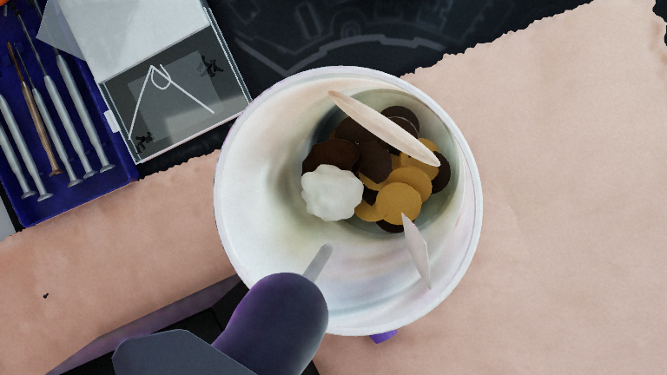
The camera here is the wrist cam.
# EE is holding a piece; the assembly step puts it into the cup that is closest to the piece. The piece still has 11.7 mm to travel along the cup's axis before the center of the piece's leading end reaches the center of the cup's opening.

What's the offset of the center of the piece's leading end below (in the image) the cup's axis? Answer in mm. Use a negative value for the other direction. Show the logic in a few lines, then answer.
Leading end at (330, 243), cup at (341, 206)
Gap along the axis ≈ 11.7 mm
Pushed straight in, it lands at (338, 234)
Its miss has a component of 28.8 px down in the image
Scale that way ≈ 2.85 px/mm
Offset = 28.8 / 2.85 = 10.1 mm
Answer: +10.1

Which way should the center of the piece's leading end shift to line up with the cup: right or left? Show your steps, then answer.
Leading end at (330, 243), cup at (341, 206)
Gap along the axis ≈ 11.7 mm
Pushed straight in, it lands at (338, 234)
Its miss has a component of 3.0 px left
Scale that way ≈ 2.87 px/mm
Offset = 3.0 / 2.87 = 1.0 mm
Answer: right

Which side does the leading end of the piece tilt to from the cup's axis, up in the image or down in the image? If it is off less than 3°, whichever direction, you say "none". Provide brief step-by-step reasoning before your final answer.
Leading end at (330, 243)
50 mm back along its center line: (295, 300)
If it were straight, that would be at (287, 293)
The difference has a component of 6.3 px down in the image
At about 3.72 px/mm, that's 6.3 / 3.72 = 1.7 mm
Its rear end leans asin(1.7 / 50) = 2° that way, so its leading end points up in the image
Answer: none

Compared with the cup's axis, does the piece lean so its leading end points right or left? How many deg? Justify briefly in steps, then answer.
Leading end at (330, 243)
50 mm back along its center line: (295, 300)
If it were straight, that would be at (287, 293)
The difference has a component of 7.6 px right
At about 3.77 px/mm, that's 7.6 / 3.77 = 2.0 mm
Its rear end leans asin(2.0 / 50) = 2° that way, so its leading end points left
Answer: left, 2°

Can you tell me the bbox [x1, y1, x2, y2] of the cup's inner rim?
[218, 72, 475, 330]

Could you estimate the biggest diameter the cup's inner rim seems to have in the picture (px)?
263 px

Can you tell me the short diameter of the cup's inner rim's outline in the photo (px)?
251 px

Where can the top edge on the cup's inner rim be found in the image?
(341, 72)

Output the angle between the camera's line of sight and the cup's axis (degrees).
17°

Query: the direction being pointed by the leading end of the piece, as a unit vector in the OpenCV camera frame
[0.18, -0.21, 0.96]
